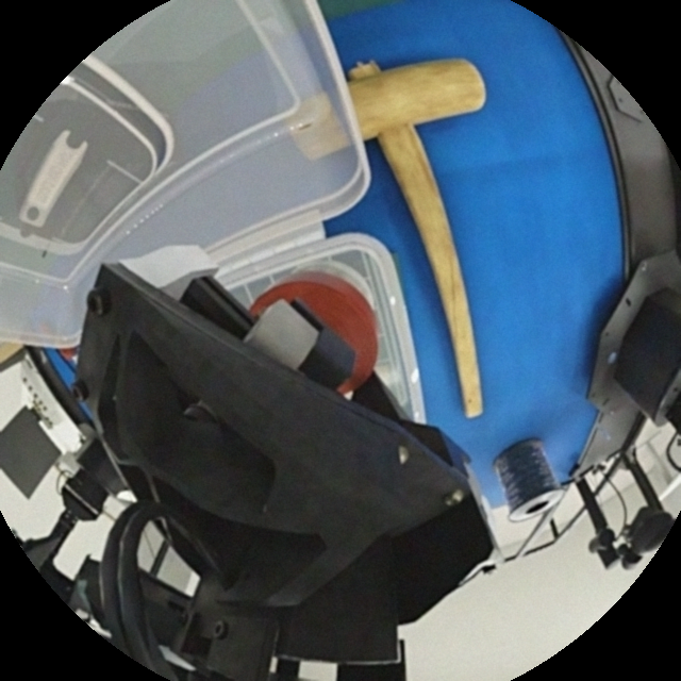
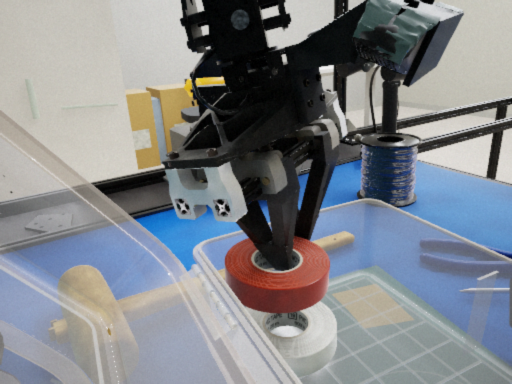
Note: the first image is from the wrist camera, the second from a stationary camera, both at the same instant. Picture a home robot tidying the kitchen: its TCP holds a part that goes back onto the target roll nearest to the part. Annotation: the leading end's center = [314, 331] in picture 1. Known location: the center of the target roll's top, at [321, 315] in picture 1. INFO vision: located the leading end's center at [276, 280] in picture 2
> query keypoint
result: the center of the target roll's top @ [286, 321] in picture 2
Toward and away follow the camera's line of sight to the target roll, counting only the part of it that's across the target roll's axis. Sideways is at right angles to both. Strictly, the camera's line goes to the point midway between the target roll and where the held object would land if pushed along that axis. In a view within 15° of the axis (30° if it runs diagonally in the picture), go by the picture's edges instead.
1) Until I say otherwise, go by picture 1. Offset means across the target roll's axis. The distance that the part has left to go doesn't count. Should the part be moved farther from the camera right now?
Yes
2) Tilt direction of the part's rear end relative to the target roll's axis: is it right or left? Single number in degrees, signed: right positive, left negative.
0
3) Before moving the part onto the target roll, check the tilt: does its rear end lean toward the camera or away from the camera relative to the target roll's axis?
away
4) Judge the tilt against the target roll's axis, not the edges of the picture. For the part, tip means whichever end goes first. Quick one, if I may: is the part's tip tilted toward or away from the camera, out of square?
Toward
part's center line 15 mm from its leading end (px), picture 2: [276, 262]
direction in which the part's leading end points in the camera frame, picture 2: [0.01, 0.93, 0.37]
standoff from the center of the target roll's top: 35 mm
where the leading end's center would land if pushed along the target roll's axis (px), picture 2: [278, 321]
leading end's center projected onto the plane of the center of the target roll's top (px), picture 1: [324, 308]
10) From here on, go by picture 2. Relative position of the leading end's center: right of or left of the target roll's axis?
left
